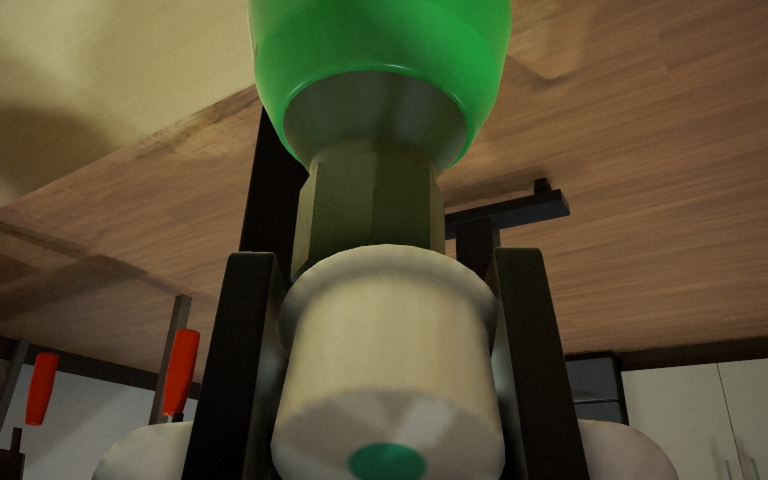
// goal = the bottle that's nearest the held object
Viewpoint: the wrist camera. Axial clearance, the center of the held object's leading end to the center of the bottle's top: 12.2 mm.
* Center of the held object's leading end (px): [391, 331]
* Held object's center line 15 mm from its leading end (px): [388, 410]
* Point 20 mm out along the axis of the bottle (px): [362, 392]
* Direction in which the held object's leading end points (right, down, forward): [0.04, -0.59, 0.80]
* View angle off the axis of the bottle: 69 degrees
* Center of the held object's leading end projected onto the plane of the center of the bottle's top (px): [393, 262]
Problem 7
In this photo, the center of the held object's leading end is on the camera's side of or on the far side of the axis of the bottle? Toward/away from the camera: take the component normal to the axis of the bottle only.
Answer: Camera's side
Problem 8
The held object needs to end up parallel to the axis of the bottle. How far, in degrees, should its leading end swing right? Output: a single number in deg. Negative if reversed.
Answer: -1
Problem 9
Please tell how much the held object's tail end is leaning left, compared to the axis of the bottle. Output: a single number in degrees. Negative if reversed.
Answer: 1
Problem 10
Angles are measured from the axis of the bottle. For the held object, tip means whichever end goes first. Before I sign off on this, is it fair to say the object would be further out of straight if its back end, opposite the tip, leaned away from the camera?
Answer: No
